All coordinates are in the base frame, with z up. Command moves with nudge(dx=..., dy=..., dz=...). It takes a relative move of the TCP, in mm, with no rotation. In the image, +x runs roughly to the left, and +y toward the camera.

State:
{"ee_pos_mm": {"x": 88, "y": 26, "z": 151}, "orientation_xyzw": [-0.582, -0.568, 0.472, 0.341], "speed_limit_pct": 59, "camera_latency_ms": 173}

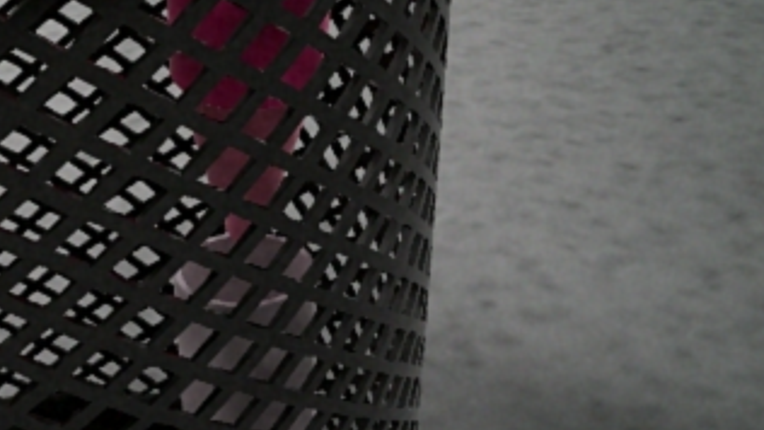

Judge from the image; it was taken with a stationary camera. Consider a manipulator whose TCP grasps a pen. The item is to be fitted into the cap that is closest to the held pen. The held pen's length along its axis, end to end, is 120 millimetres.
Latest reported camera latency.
173 ms

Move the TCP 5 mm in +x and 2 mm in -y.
nudge(dx=5, dy=-2, dz=0)
